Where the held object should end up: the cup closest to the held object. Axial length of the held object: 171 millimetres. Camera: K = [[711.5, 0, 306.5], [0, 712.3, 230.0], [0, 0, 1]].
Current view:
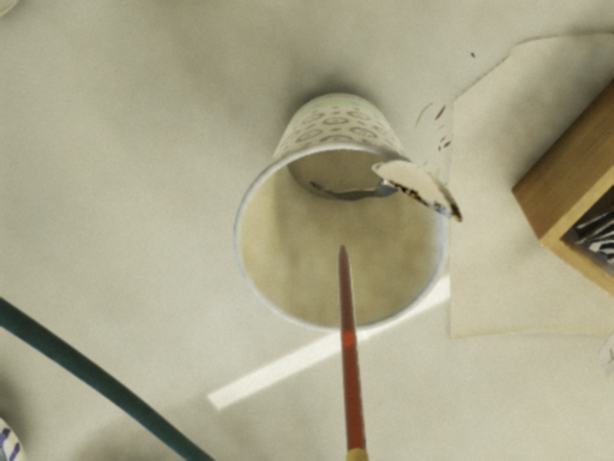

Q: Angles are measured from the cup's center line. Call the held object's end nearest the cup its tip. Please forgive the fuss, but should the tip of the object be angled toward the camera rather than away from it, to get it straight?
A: Yes
